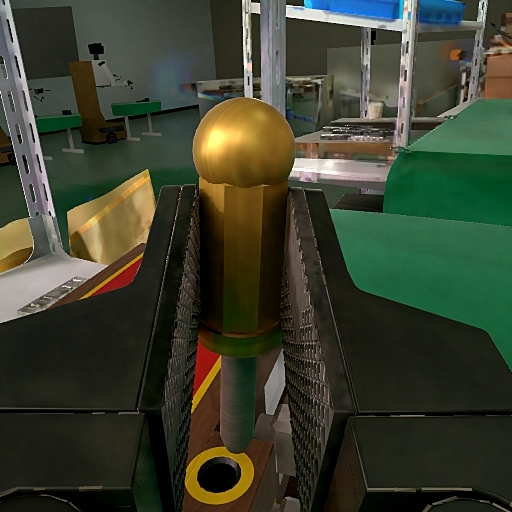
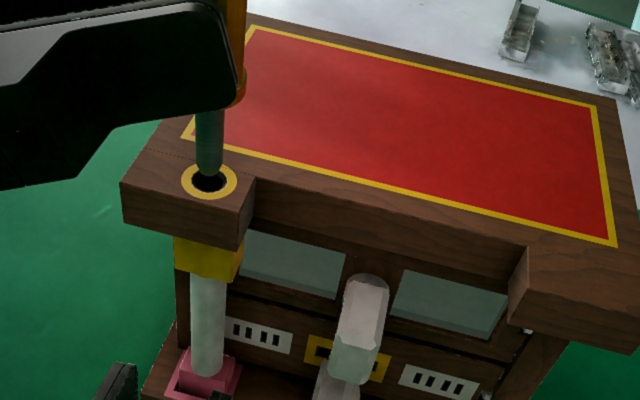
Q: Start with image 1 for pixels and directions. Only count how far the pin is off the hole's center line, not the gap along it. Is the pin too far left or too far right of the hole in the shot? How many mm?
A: Right, 4 mm
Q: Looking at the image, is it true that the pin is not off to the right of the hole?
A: No
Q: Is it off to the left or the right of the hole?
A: right
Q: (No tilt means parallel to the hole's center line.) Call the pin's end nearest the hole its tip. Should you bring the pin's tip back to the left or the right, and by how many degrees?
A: The right, 5°
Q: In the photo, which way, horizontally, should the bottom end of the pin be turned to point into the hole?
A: Right
